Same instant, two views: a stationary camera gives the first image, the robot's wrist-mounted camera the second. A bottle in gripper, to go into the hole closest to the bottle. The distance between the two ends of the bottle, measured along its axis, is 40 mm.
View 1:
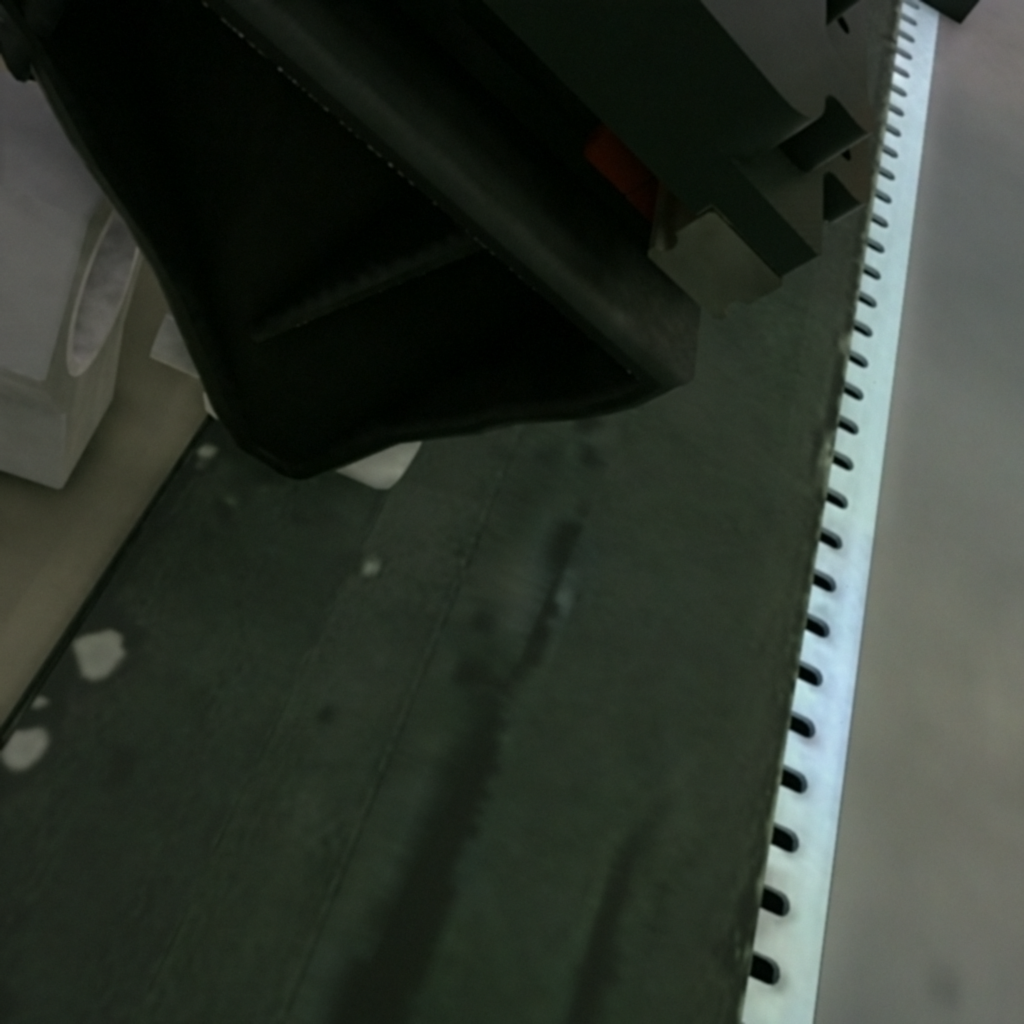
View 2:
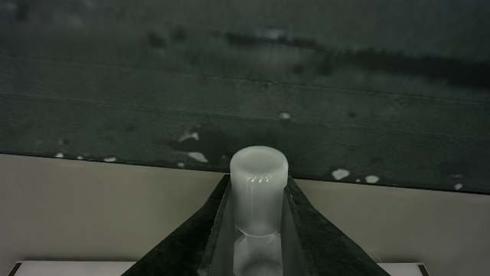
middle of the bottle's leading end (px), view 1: (167, 319)
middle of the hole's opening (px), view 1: (107, 281)
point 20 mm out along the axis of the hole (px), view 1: (247, 334)
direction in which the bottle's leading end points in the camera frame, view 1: [-0.88, -0.39, -0.28]
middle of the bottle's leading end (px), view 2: (258, 235)
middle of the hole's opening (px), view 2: (262, 256)
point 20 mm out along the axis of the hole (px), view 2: (262, 229)
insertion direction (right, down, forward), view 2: [0.04, 0.79, 0.62]
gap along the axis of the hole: 8 mm
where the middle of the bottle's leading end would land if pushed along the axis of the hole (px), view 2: (259, 245)
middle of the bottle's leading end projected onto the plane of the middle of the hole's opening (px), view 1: (110, 298)
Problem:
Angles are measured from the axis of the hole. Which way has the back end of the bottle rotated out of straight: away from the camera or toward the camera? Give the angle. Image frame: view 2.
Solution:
Away from the camera, 6°
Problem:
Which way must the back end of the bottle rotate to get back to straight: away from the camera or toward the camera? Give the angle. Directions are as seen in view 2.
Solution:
Toward the camera, 6°
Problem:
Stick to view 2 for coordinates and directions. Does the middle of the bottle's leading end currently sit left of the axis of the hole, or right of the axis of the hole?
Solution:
left
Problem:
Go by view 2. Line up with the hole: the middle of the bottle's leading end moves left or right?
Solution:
right
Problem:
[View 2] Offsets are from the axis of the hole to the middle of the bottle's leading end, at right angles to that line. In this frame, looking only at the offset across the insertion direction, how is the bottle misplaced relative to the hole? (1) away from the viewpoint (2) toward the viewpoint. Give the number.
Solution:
1
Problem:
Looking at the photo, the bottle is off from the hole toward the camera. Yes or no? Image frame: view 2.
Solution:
No
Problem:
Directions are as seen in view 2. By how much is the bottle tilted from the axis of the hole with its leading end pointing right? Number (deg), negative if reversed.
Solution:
-1
